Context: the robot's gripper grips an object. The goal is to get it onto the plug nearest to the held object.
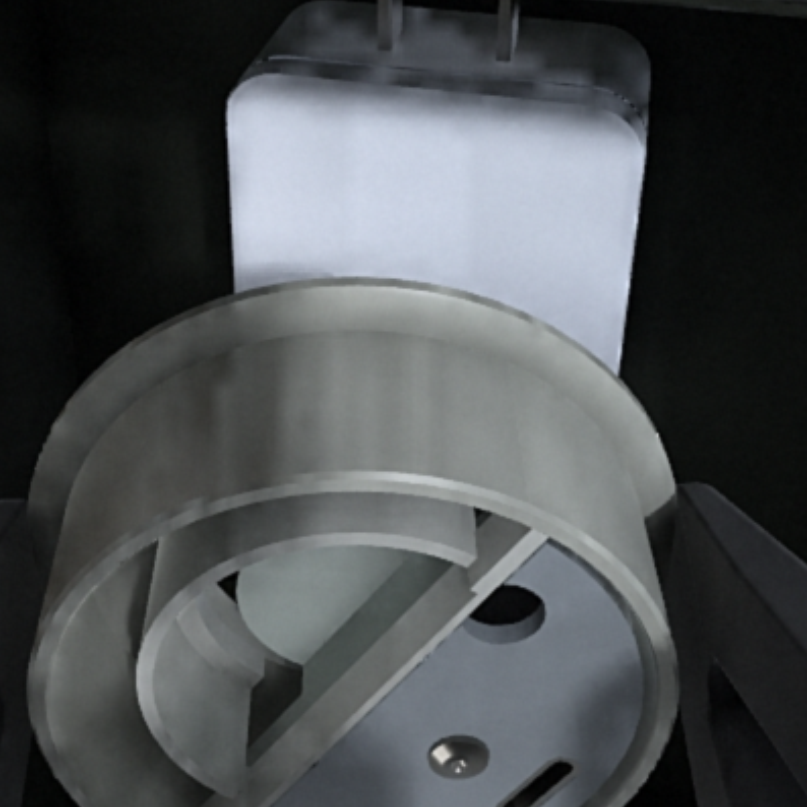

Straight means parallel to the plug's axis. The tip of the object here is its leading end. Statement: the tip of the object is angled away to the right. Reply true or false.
false
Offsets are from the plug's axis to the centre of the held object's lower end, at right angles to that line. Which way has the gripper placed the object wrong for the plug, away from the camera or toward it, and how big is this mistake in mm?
Away from the camera, 2.2 mm.
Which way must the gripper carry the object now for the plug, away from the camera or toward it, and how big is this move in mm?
Toward the camera, 2.2 mm.
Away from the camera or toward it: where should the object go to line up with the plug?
Toward it
